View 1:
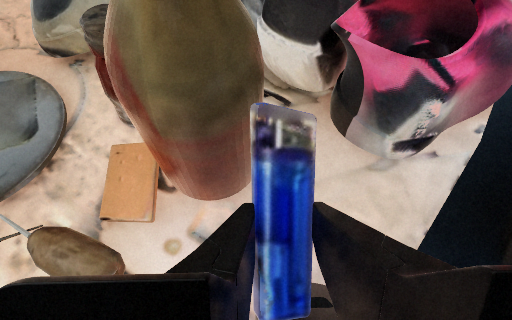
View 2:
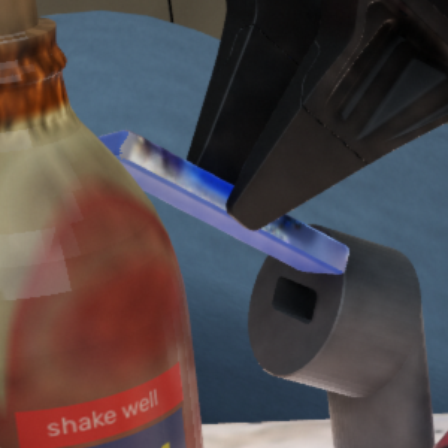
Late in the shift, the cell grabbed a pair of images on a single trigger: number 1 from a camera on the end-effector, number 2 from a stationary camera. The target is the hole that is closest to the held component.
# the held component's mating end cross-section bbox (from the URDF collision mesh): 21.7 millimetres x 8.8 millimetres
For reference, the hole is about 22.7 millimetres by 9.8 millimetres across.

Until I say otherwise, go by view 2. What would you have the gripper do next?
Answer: Tilt the held component's tail end 9° toward the bottom of the picture, pivoting on its leading end. Twist it 11° clockwise, as seen from its tail end. Move the held component 13.4 mm toward the bottom of the picture and 13.2 mm away from the viewer. Then guide it straight in.
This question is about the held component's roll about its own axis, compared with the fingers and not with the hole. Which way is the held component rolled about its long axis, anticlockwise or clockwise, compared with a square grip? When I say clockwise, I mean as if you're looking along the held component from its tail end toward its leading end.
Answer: anticlockwise
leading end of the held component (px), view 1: (281, 315)
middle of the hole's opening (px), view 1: (305, 302)
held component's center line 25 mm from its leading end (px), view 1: (282, 255)
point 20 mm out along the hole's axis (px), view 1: (305, 257)
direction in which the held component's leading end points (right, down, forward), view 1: [0.01, 0.99, 0.15]
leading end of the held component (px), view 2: (327, 260)
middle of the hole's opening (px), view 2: (294, 299)
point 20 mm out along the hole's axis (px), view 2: (238, 283)
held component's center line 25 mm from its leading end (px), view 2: (262, 226)
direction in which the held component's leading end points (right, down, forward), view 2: [0.76, 0.37, 0.53]
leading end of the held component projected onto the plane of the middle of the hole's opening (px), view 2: (333, 262)
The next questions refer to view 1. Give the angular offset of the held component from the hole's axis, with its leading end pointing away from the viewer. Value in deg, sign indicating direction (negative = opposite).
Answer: 9
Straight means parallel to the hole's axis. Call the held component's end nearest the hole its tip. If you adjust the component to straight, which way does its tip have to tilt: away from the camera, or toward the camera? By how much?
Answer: Toward the camera, 9 degrees
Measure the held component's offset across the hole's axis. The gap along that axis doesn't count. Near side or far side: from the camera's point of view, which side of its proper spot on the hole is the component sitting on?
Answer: Near side
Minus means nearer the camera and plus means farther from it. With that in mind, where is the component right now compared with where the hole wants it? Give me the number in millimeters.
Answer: -15.9 mm
